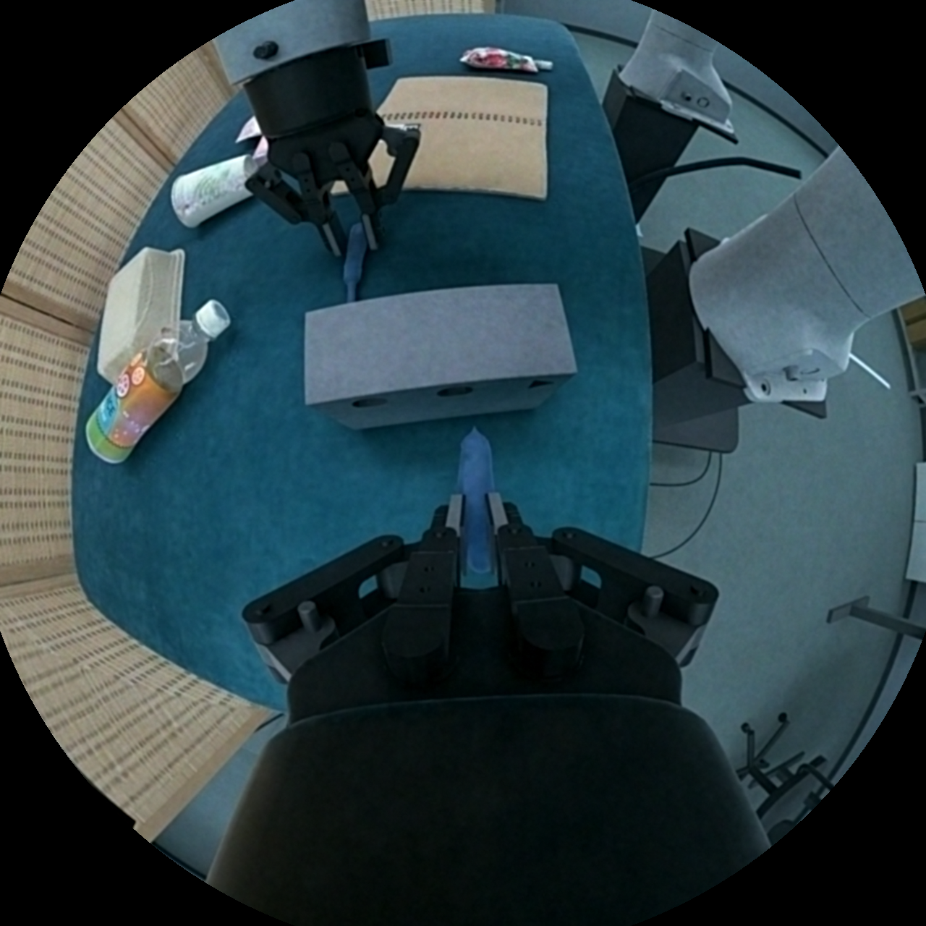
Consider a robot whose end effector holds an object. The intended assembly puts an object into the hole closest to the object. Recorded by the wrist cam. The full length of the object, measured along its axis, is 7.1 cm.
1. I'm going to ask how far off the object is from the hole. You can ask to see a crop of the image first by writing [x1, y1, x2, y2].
[400, 340, 620, 560]
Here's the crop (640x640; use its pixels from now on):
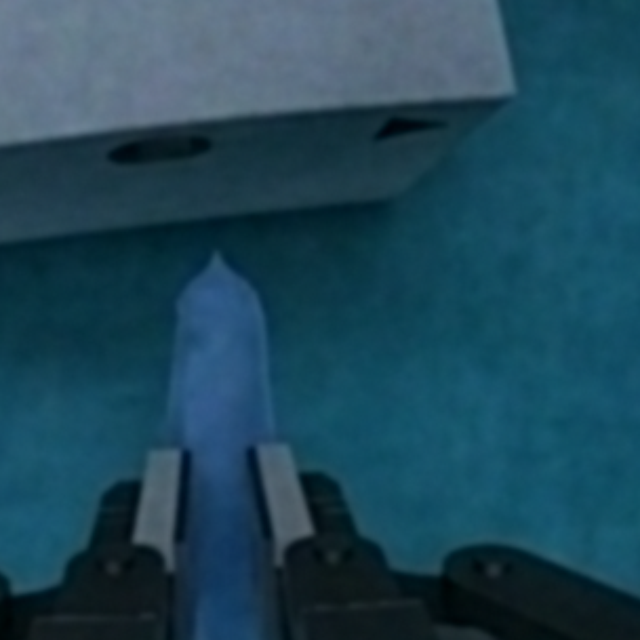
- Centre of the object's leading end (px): (216, 249)
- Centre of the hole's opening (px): (161, 150)
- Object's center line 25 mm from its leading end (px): (219, 395)
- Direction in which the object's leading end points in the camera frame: [-0.01, -0.98, 0.19]
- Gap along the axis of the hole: 18.3 mm
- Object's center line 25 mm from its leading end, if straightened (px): (234, 396)
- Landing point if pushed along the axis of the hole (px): (202, 146)

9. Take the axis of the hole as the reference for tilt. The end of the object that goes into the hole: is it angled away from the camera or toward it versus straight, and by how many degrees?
Away from the camera, 9°

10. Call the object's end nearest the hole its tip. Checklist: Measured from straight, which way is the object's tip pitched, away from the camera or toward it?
The tip is pitched 9° away from the camera.

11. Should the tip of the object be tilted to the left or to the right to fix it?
The tip should be tilted to the left.

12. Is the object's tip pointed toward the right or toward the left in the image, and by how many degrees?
Toward the right, 6°

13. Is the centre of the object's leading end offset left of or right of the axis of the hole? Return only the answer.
Right

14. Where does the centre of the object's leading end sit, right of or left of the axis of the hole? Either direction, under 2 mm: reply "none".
Right
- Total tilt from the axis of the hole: 10°
